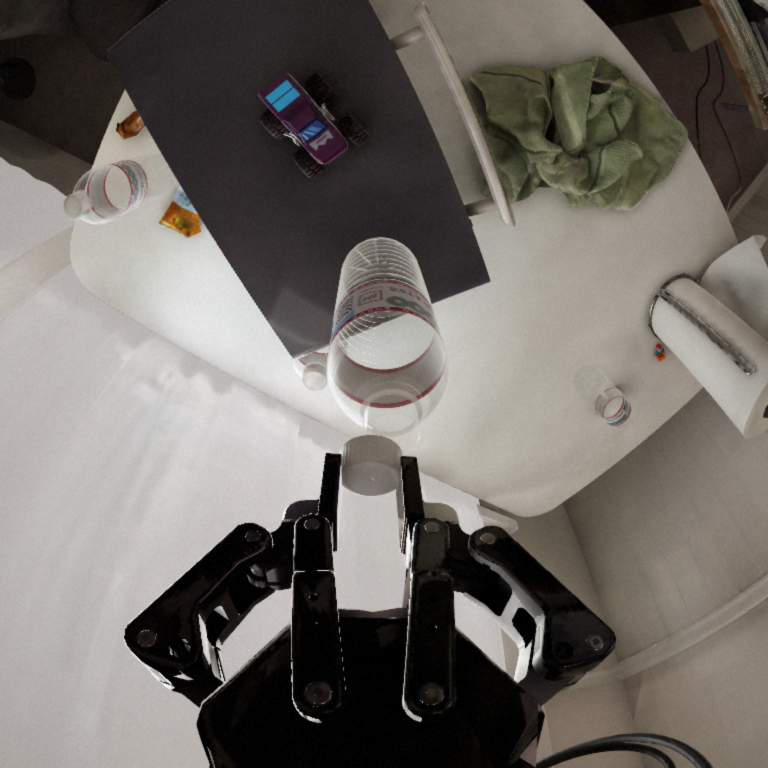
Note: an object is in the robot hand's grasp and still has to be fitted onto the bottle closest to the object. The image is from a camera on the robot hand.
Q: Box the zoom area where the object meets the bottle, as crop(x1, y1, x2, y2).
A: crop(280, 350, 470, 540)
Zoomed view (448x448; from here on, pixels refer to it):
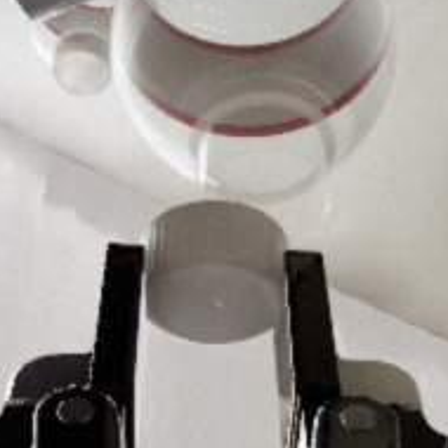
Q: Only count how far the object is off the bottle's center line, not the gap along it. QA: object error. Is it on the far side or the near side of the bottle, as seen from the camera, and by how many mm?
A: Far side, 8 mm
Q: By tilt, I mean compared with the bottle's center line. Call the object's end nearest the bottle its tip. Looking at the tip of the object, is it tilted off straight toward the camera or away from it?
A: Toward
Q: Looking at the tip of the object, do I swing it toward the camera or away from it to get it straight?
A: Away
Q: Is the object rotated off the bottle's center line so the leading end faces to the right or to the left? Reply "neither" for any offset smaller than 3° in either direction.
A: neither
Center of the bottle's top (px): (262, 154)
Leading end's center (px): (214, 250)
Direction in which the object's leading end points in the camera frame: [-0.02, -0.64, 0.77]
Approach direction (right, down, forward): [-0.04, -0.60, 0.80]
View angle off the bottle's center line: 42°
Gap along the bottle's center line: 17 mm
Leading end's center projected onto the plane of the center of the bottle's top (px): (212, 188)
